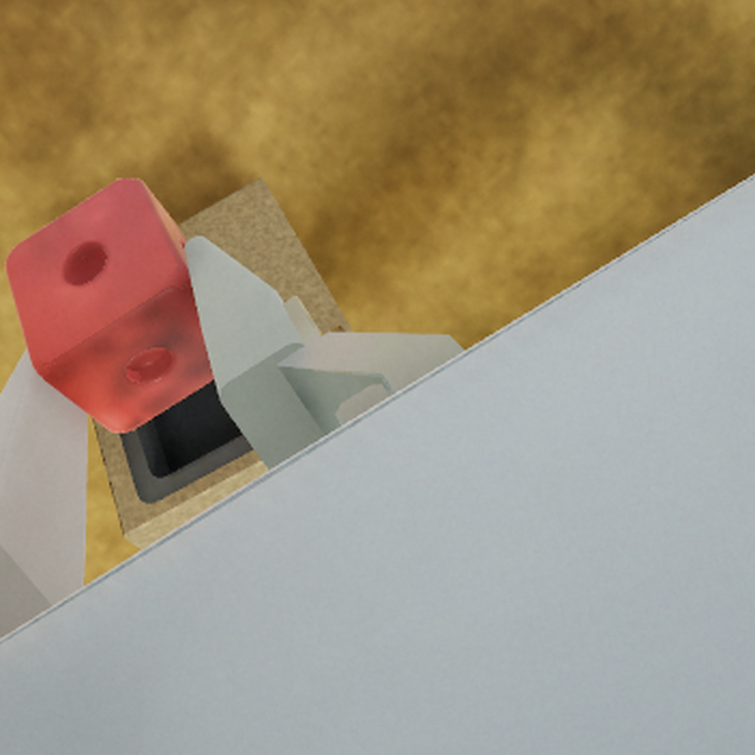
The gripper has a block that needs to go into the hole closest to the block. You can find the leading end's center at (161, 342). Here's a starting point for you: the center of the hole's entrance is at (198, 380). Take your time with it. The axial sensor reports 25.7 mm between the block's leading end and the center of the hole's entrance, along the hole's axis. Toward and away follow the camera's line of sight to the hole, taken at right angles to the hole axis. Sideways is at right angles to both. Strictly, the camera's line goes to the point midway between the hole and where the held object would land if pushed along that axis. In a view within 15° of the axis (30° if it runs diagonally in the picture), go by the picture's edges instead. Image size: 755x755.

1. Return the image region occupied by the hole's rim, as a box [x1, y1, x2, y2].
[114, 288, 295, 483]
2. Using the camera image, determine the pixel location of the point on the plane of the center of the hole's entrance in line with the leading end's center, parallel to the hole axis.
(207, 392)
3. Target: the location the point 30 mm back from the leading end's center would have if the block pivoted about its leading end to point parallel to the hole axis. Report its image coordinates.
(95, 269)
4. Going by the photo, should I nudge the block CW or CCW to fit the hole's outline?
Nudge it 3° CW.
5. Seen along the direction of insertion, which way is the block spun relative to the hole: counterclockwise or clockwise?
It's spun counterclockwise.
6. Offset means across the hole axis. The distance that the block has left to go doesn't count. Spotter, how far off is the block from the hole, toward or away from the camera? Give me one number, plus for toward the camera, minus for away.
+4.3 mm
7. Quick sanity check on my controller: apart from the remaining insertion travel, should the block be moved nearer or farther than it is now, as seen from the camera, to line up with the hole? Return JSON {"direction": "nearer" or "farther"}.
{"direction": "farther"}
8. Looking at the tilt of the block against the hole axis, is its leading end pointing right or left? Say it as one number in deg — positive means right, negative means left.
1
